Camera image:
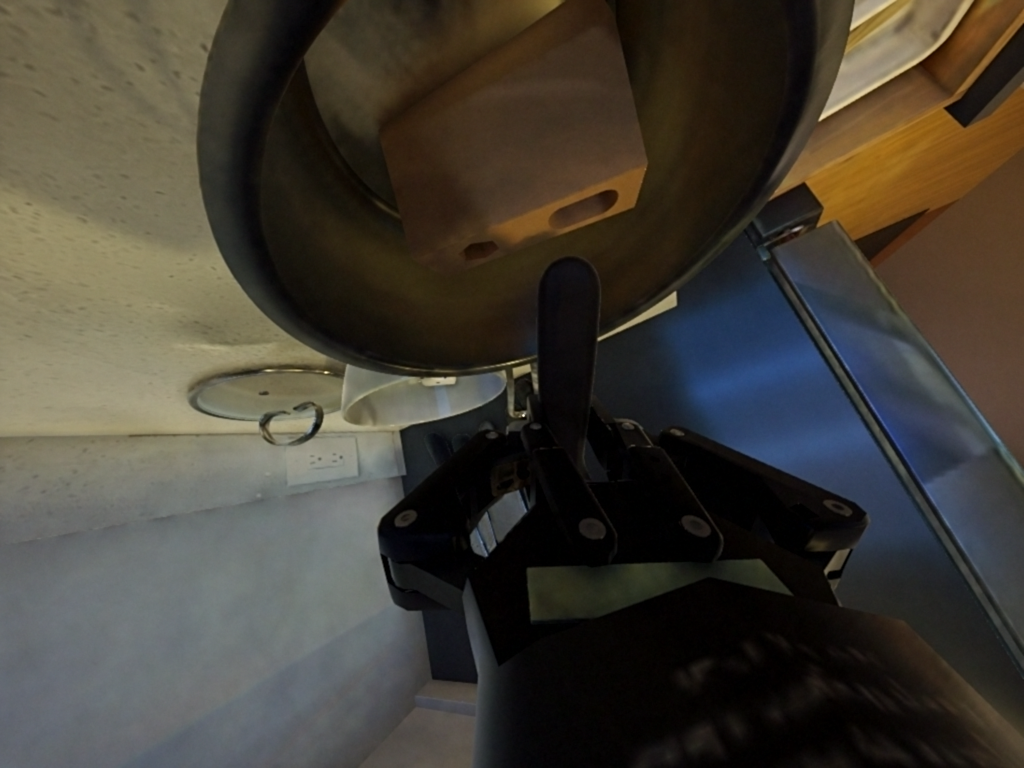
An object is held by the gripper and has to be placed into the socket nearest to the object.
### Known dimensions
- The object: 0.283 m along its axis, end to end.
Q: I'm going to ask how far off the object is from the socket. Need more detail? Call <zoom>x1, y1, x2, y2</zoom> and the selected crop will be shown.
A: <zoom>410, 130, 740, 460</zoom>
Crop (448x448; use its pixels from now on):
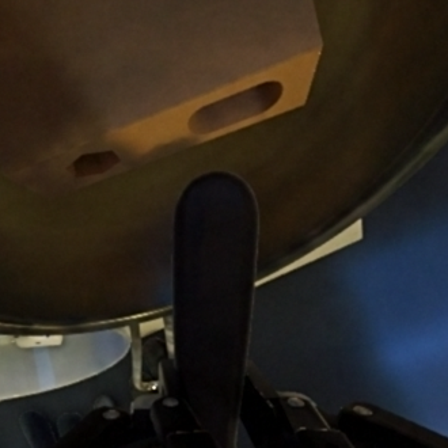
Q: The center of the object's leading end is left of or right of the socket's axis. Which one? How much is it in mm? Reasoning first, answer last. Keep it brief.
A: Leading end at (216, 170), socket at (234, 110)
Gap along the axis ≈ 16.0 mm
Pushed straight in, it lands at (205, 123)
Its miss has a component of 31.2 px left
Scale that way ≈ 3.22 px/mm
Offset = 31.2 / 3.22 = 9.7 mm
Final answer: 9.7 mm left
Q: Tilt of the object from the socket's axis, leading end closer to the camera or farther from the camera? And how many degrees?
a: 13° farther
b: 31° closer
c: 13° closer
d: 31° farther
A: c
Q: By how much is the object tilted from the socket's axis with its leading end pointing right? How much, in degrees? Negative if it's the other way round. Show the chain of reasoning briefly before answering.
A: Leading end at (216, 170)
50 mm back along its center line: (212, 313)
If it were straight, that would be at (251, 314)
The difference has a component of 40.6 px left
At about 2.84 px/mm, that's 40.6 / 2.84 = 14.3 mm
Its tail end leans asin(14.3 / 50) = 17° that way, so its leading end points right
Final answer: 17
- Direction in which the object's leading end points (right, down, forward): [-0.03, -0.94, -0.33]
